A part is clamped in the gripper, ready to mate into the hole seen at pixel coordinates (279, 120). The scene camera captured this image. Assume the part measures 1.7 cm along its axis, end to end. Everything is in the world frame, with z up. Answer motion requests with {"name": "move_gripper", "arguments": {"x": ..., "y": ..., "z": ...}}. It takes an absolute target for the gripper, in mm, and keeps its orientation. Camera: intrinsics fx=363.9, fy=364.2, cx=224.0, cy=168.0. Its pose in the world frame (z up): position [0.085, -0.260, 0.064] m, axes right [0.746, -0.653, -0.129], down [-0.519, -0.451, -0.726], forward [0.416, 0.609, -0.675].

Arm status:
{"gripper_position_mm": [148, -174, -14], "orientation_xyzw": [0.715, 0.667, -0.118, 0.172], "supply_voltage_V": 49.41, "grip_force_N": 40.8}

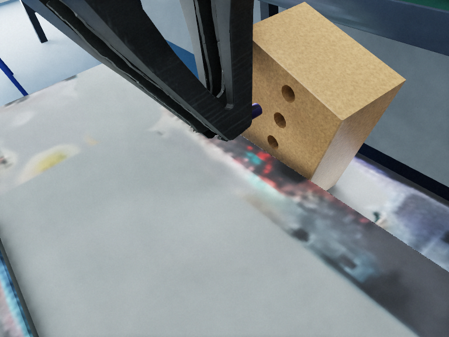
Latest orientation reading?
[0.715, 0.667, -0.118, 0.172]

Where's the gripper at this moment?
[148, -174, -14]

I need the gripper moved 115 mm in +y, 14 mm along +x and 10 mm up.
{"name": "move_gripper", "arguments": {"x": 162, "y": -59, "z": -4}}
